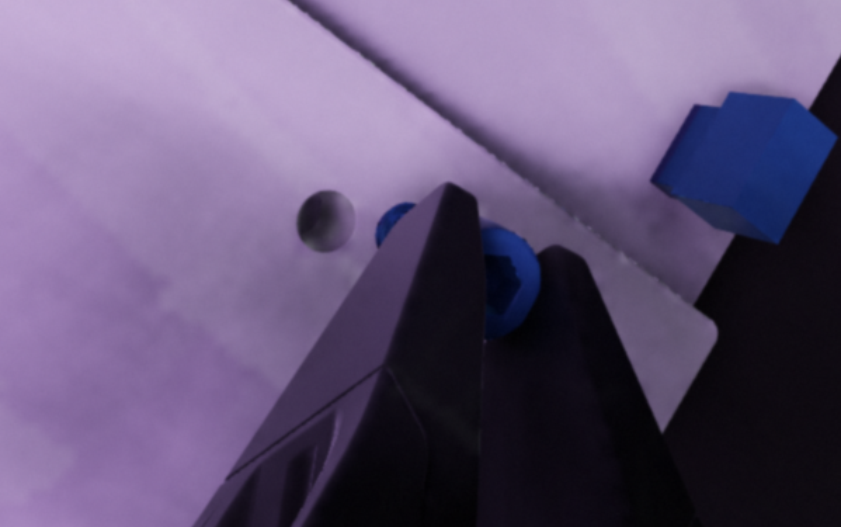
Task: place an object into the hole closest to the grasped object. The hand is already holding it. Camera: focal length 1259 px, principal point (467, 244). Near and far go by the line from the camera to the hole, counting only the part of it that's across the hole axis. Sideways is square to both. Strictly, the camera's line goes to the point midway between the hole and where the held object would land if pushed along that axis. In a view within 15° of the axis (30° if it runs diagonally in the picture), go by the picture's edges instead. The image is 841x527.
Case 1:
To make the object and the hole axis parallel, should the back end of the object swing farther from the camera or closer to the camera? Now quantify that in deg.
4° farther
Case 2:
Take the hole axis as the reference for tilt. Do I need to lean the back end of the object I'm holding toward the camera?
No.
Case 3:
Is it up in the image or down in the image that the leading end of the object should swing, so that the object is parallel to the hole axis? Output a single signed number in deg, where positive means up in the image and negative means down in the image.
-3
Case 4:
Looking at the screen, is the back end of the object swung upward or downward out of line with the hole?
downward
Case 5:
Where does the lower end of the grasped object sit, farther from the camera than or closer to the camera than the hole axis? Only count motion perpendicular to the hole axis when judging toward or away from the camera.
Farther
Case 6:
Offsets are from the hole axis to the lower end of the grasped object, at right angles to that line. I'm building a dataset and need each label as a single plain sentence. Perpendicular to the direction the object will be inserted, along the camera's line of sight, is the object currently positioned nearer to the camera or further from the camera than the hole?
It is positioned further from the camera.
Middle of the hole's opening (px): (327, 221)
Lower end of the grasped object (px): (404, 232)
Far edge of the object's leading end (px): (430, 244)
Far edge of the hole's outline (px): (353, 232)
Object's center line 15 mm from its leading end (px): (446, 257)
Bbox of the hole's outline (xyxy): [297, 191, 355, 251]
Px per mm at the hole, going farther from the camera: 6.4
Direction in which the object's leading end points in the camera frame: [-0.38, -0.20, 0.90]
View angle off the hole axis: 23°
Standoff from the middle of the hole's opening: 22 mm
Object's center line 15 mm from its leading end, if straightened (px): (455, 253)
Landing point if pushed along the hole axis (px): (340, 207)
